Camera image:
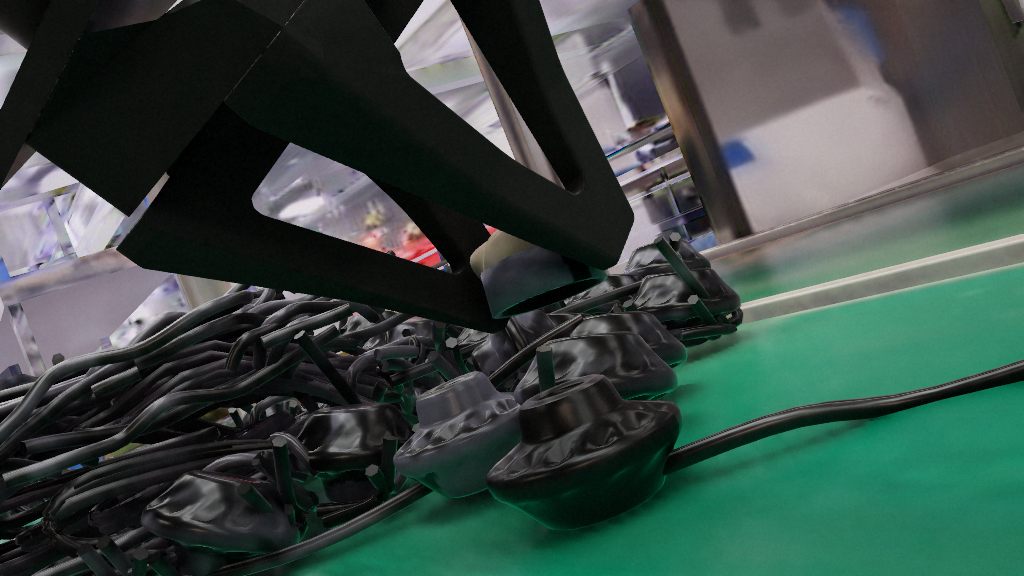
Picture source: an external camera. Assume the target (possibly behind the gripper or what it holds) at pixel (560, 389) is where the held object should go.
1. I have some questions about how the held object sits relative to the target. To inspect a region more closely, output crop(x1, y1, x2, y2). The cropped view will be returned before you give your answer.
crop(470, 190, 710, 430)
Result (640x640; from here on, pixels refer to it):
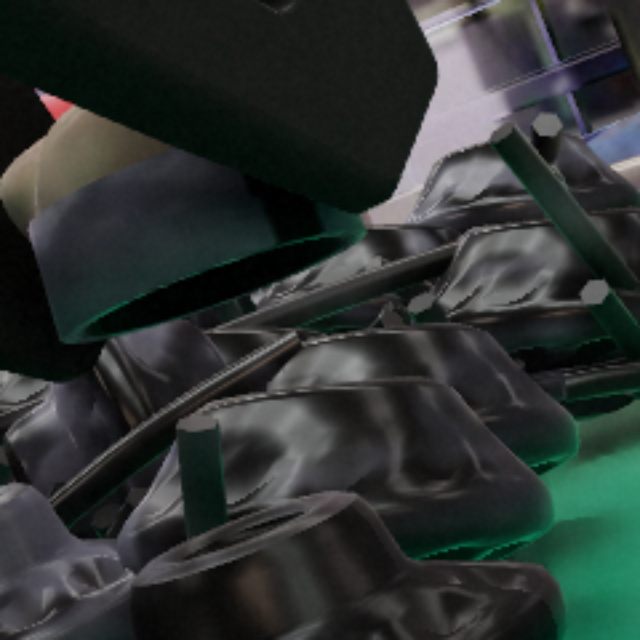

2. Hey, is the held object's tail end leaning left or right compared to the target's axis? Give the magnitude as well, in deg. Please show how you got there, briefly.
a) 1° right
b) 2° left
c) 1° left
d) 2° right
Bottom at [214, 286]
10 mm back along its center line: [170, 165]
If it were straight, that would be at [166, 165]
The difference has a component of 4.0 px right
At about 13.02 px/mm, that's 4.0 / 13.02 = 0.3 mm
Its tail end leans asin(0.3 / 10) = 2° that way, so its bottom points left
So: d

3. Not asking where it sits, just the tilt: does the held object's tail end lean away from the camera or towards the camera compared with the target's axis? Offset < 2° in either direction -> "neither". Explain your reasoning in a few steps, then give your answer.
If it were straight, the held object would be seen about 88° from end-on
It's seen about 97° from end-on
Its tail end leans 97 - 88 = 9° away from the camera, so its bottom points towards the camera
So: away

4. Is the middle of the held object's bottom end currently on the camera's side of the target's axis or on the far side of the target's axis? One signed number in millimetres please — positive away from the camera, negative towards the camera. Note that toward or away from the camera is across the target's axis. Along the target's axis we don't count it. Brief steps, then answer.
Bottom at [214, 286], target at [241, 531]
Gap along the axis ≈ 17.3 mm
Pushed straight on, it lands at [296, 496]
Its miss has a component of 11.7 px away from the camera
Scale that way ≈ 1.6 px/mm
Offset = 11.7 / 1.6 = 7.3 mm
So: +7.3
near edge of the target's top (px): [245, 546]
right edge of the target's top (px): [358, 485]
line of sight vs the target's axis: 83°
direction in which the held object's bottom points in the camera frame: [0.33, 0.93, -0.15]
